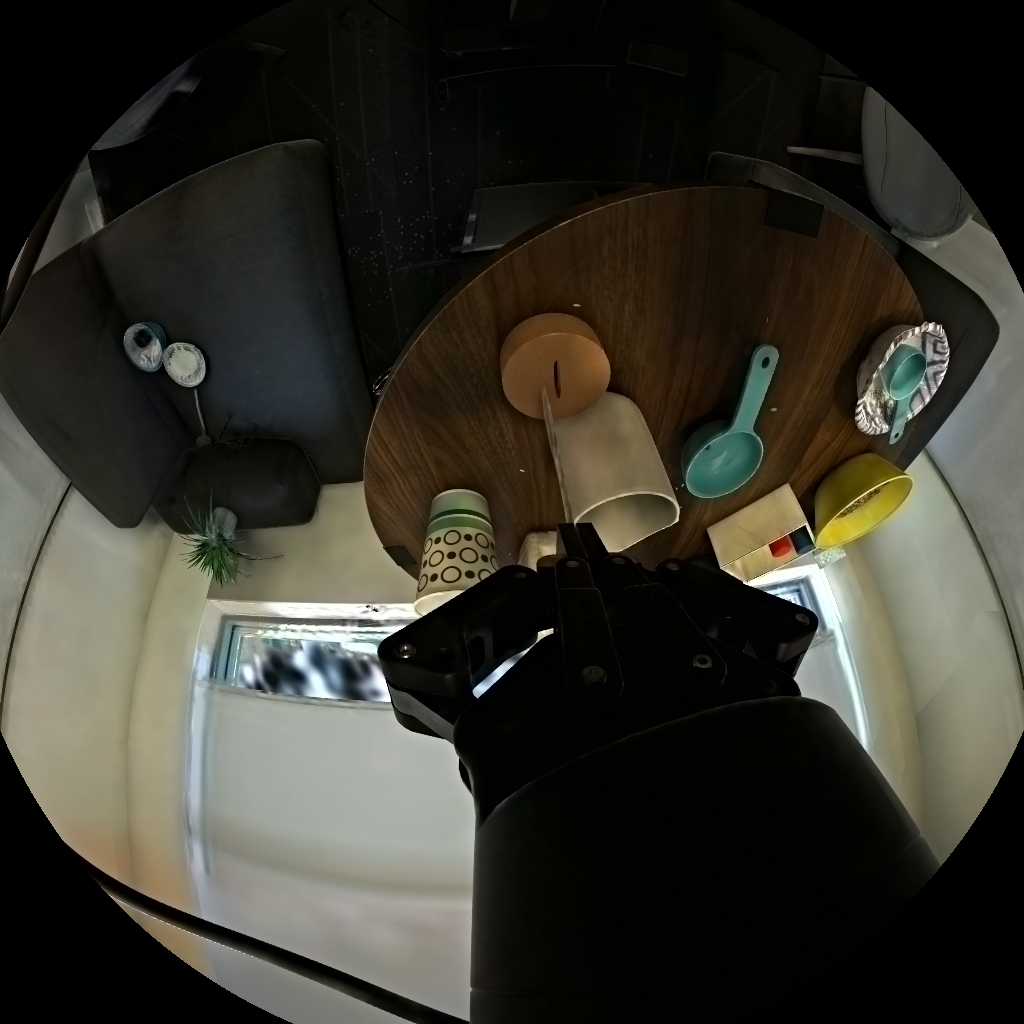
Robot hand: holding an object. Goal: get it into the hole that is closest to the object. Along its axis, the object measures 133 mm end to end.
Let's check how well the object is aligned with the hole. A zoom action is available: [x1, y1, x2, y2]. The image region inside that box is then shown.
[400, 280, 700, 580]
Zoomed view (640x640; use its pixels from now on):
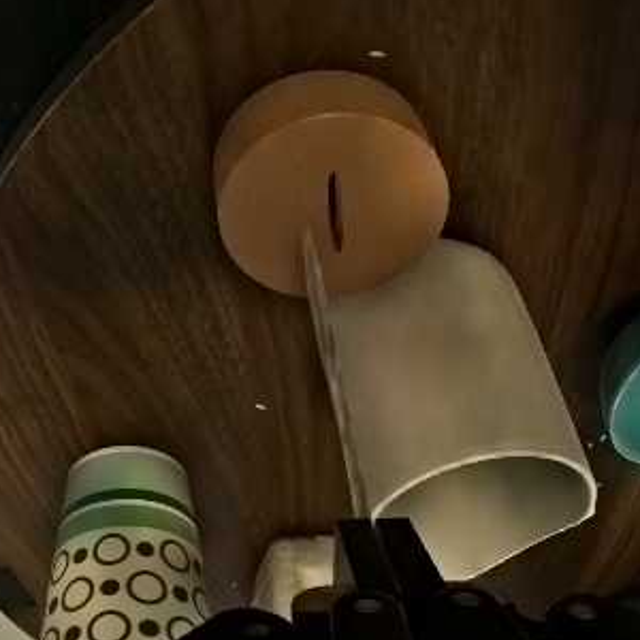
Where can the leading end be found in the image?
(310, 269)
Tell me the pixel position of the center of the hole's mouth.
(335, 214)
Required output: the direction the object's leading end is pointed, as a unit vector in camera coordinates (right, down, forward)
[-0.05, -0.72, 0.69]
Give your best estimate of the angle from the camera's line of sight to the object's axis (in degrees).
31.4°
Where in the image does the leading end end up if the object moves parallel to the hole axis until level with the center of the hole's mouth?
(306, 252)
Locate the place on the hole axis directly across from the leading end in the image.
(340, 230)
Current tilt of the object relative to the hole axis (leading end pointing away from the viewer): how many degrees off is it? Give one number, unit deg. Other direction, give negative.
9.8
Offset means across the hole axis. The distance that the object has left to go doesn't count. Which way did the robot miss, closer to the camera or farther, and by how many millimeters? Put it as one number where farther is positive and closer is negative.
+12.8 mm
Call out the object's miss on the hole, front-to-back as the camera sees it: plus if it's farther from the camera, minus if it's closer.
+12.8 mm
